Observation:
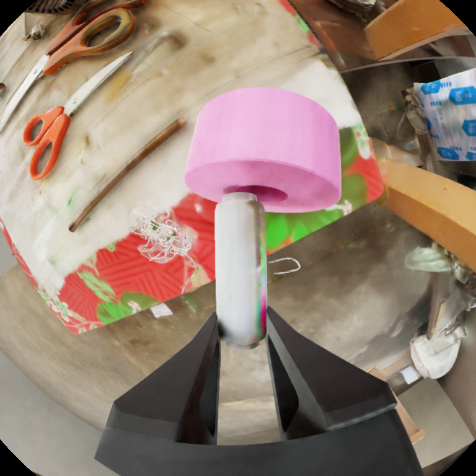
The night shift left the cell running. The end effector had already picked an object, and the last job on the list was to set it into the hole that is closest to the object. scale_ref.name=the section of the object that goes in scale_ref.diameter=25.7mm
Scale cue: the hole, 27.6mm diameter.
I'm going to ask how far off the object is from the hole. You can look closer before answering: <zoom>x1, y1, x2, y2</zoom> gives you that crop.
<zoom>130, 170, 380, 420</zoom>
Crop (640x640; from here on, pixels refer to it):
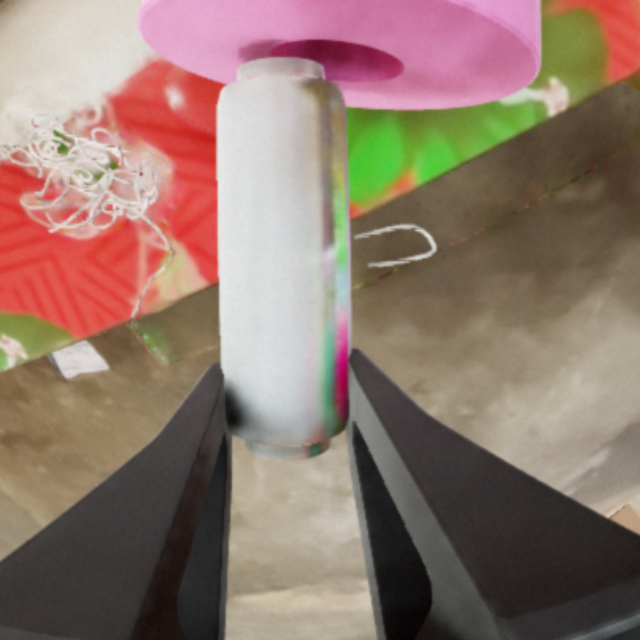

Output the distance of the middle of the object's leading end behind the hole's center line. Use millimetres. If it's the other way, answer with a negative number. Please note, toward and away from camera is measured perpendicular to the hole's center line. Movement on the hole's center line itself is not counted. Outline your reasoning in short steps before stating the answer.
Leading end at [280, 70], hole at [336, 63]
Gap along the axis ≈ 2.8 mm
Pushed straight in, it lands at [282, 57]
Its miss has a component of 0.8 px away from the viewer
Scale that way ≈ 1.42 px/mm
Offset = 0.8 / 1.42 = 0.6 mm
Answer: 0.6

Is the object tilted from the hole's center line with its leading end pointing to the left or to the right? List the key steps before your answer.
Leading end at [280, 70]
50 mm back along its center line: [285, 319]
If it were straight, that would be at [249, 316]
The difference has a component of 37.0 px to the right
At about 5.07 px/mm, that's 37.0 / 5.07 = 7.3 mm
Its tail end leans asin(7.3 / 50) = 8° that way, so its leading end points to the left
Answer: Left

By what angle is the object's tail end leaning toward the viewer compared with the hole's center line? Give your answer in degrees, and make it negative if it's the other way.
1

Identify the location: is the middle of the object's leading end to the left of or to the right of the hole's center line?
Left
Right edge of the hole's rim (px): [403, 72]
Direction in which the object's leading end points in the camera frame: [-0.02, -1.00, 0.10]
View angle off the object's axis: 74 degrees
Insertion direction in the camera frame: [0.13, -0.99, 0.08]
